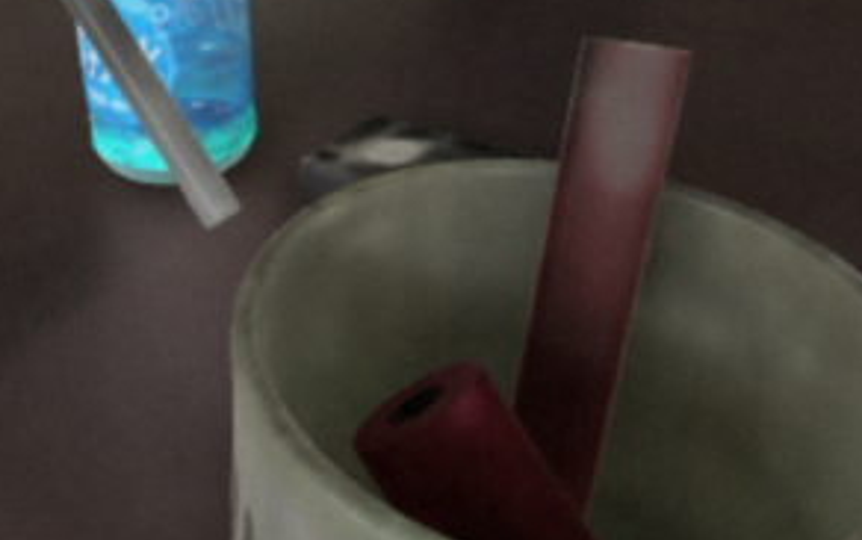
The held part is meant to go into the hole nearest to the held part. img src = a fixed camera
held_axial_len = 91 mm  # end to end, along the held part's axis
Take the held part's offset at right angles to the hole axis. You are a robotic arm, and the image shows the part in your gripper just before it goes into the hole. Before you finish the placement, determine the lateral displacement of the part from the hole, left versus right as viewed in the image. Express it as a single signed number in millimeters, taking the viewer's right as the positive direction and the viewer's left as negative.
-10 mm
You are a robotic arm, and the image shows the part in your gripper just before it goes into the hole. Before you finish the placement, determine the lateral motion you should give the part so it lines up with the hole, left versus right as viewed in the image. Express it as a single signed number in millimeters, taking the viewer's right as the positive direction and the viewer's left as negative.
+10 mm
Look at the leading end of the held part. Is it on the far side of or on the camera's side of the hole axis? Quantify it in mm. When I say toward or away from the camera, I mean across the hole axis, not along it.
0 mm
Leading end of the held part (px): [224, 219]
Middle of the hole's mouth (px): [416, 404]
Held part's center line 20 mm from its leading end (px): [157, 112]
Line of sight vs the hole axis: 74°
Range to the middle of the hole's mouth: 14.5 cm
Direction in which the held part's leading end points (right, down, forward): [0.53, 0.84, -0.06]
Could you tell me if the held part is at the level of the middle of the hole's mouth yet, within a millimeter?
No
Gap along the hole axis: 40 mm
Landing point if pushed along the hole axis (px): [364, 439]
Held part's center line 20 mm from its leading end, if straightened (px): [156, 113]
